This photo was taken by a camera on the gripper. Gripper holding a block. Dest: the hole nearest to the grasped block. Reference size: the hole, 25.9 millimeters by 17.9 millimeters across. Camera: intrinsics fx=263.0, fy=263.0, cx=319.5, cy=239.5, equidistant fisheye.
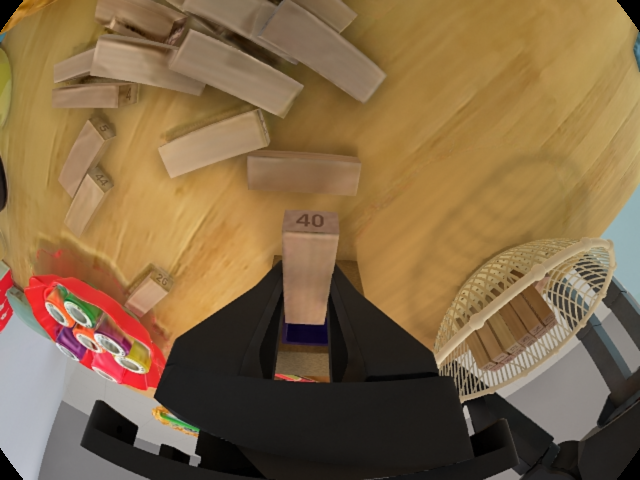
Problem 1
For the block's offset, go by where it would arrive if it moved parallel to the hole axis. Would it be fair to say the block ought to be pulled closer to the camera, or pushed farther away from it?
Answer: pulled
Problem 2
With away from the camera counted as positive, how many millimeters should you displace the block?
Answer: -6 mm
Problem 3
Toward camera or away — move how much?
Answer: 6 mm toward the camera.
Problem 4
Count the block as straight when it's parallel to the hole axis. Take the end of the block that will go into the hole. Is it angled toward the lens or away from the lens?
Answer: Away from the lens
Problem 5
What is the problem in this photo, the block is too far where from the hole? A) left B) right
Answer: A
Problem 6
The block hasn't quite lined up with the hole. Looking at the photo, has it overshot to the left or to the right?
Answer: It has overshot to the left.
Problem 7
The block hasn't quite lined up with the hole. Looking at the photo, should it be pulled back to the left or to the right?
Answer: It should be pulled back to the right.
